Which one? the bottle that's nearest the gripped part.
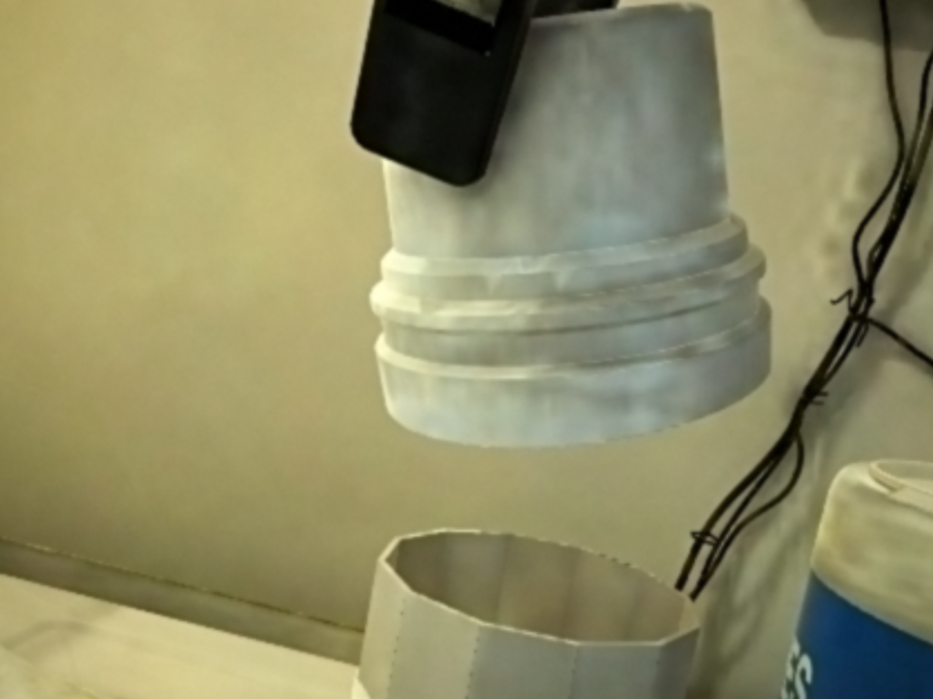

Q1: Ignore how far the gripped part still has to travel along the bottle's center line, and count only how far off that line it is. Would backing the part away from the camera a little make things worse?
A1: No
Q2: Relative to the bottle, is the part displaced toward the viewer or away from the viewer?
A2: Toward the viewer
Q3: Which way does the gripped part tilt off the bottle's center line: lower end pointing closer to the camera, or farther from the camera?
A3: Farther
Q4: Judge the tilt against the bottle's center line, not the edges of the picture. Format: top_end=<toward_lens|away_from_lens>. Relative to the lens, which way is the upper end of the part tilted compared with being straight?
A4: top_end=toward_lens
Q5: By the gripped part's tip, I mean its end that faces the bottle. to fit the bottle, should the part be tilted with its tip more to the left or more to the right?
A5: left
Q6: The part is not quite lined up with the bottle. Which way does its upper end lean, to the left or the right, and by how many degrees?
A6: To the left, 16°
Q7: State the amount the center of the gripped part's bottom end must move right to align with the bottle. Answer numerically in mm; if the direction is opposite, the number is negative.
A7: +1
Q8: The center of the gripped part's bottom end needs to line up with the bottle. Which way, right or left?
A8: Right
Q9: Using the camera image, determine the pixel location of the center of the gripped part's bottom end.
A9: [573, 382]
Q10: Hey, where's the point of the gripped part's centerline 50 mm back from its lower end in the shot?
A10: [545, 110]
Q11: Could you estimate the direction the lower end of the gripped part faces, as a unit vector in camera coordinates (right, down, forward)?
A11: [0.12, 0.94, 0.32]
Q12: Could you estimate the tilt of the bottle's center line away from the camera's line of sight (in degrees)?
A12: 72°
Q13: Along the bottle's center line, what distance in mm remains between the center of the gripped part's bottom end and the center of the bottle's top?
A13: 40 mm
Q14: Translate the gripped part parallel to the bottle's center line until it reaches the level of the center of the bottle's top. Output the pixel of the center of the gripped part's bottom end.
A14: [534, 581]
